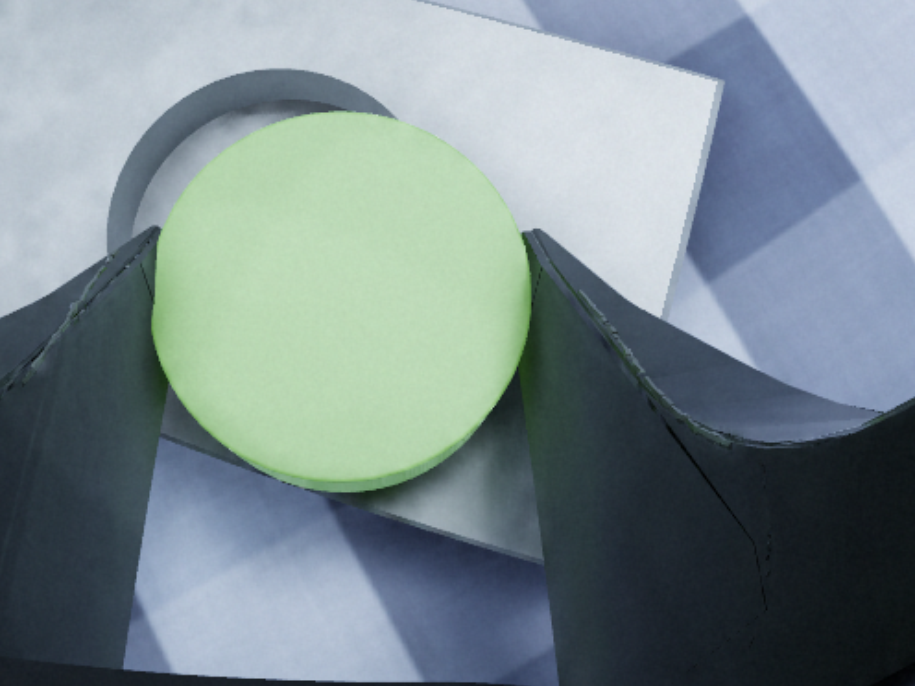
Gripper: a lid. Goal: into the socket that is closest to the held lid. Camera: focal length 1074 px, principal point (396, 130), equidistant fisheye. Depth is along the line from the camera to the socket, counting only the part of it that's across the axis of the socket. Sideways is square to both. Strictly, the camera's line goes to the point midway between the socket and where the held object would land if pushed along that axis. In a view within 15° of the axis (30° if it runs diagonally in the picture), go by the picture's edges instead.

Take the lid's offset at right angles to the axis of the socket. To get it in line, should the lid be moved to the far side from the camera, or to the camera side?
To the far side from the camera, 21.9 mm.
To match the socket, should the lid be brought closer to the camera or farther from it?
Farther
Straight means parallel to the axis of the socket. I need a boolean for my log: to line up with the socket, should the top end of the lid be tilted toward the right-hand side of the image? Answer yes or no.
no
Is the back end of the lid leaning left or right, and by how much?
Right, 5°
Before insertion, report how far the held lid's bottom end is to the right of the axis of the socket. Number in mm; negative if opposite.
1.9
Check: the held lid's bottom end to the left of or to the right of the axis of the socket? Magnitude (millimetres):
Right, 1.9 mm
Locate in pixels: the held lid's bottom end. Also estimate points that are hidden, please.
(343, 324)
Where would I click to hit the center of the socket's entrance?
(267, 222)
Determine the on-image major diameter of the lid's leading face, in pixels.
335 px
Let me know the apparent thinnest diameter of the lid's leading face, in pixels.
323 px
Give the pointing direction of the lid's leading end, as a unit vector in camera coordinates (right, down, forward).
[-0.02, 0.39, 0.92]
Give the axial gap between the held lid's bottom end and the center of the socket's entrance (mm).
5.6 mm
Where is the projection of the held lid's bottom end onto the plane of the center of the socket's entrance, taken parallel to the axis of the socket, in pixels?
(348, 331)
